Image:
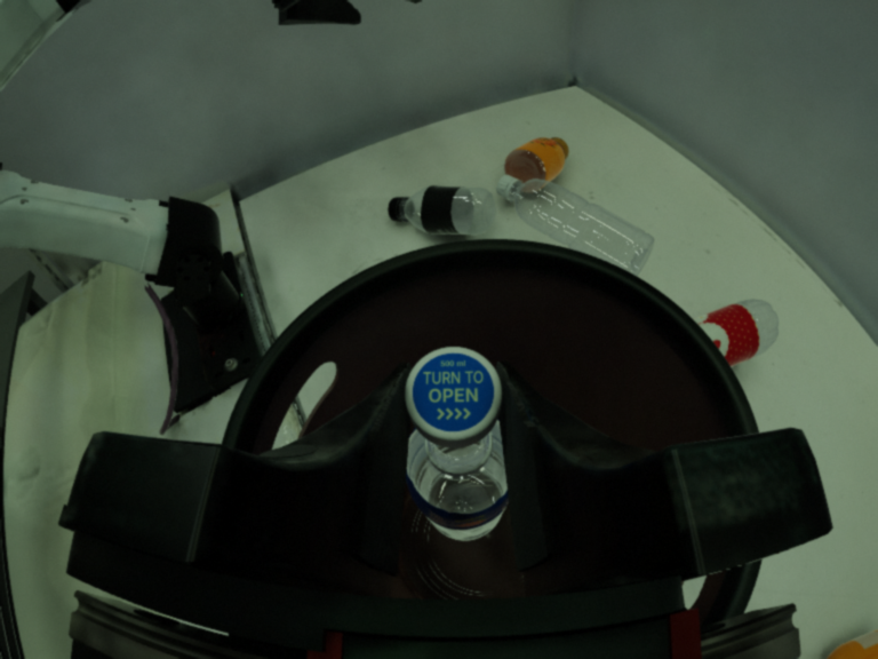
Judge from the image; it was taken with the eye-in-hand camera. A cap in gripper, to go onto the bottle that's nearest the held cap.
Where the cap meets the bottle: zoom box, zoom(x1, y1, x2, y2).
zoom(410, 310, 580, 480)
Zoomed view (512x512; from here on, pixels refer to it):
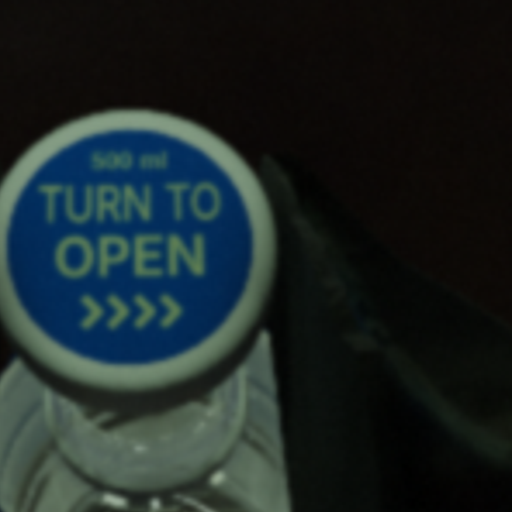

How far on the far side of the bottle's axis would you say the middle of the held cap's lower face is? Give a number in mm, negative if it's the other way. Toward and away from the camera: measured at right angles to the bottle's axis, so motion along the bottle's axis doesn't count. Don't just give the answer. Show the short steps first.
Bottom at (133, 278), bottle at (141, 363)
Gap along the axis ≈ 35.7 mm
Pushed straight on, it lands at (145, 379)
Its miss has a component of 15.7 px closer to the camera
Scale that way ≈ 6.8 px/mm
Offset = 15.7 / 6.8 = 2.3 mm
Answer: -2.3

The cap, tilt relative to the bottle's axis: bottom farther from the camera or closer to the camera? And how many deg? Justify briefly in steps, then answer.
If it were straight, the cap would be seen about 23° from end-on
It's seen about 13° from end-on
Its upper end leans 23 - 13 = 10° closer to the camera, so its bottom points farther from the camera
Answer: Farther, 10°
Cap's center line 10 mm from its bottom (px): (130, 256)
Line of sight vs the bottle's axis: 19°
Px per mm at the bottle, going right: 7.3
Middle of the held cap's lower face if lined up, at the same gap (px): (128, 259)
